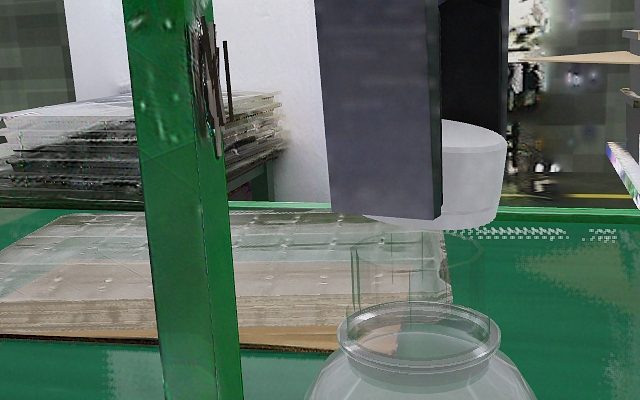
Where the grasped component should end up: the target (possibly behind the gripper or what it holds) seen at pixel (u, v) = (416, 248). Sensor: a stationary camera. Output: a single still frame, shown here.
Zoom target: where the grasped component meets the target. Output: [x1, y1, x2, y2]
[340, 140, 560, 360]
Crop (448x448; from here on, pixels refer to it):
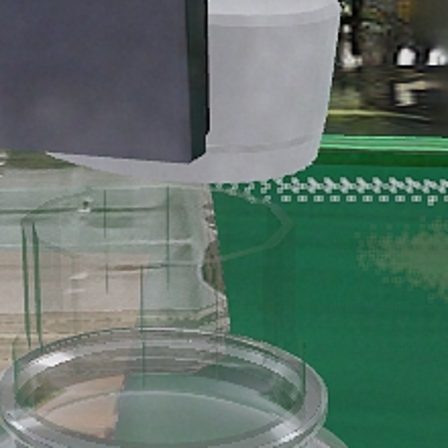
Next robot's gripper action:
Swing the grasped component's tail end 8° left and 3° away from the camera, pivoting on its bottom. Then push it straight on.
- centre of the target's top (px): x=155, y=221
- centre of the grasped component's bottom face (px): x=156, y=129
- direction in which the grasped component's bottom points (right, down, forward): [-0.08, 0.95, 0.29]
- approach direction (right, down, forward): [0.05, 0.97, 0.23]
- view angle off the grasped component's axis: 74°
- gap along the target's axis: 11 mm
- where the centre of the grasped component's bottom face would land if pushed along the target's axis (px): x=157, y=220
